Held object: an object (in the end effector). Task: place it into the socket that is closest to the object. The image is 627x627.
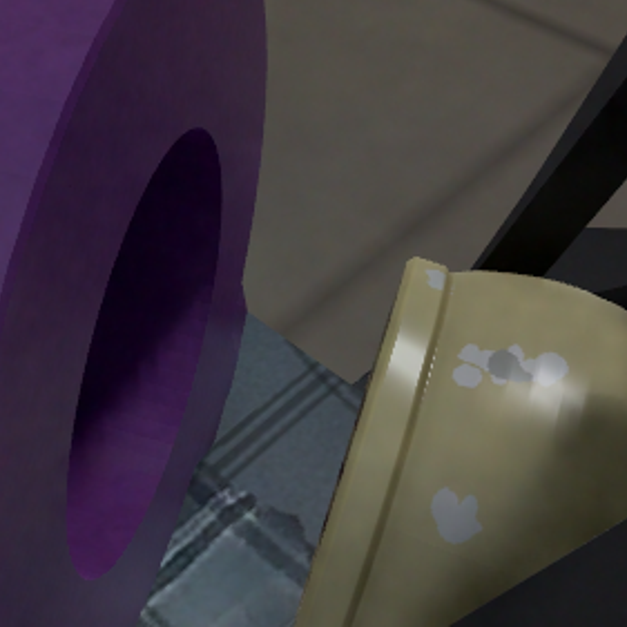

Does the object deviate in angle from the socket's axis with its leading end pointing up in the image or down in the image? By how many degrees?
3.4 degrees up
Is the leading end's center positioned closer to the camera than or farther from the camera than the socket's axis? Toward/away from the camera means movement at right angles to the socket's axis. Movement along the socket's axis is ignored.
farther
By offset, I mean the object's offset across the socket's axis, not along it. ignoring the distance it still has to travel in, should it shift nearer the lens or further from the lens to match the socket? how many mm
nearer the lens, 4.2 mm
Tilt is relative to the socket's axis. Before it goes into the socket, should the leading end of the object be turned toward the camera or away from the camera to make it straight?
away
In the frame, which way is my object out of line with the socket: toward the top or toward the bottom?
bottom
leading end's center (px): x=344, y=459
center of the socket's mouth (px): x=155, y=354
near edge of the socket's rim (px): x=93, y=330
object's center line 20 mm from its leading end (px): x=464, y=498
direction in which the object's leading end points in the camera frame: [-0.93, -0.29, 0.22]
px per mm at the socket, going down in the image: 5.8
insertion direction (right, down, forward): [-0.94, -0.23, 0.26]
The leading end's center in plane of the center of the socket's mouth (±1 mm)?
no
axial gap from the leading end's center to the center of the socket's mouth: 34.8 mm
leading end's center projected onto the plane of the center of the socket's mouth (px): x=148, y=406
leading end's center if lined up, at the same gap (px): x=356, y=405
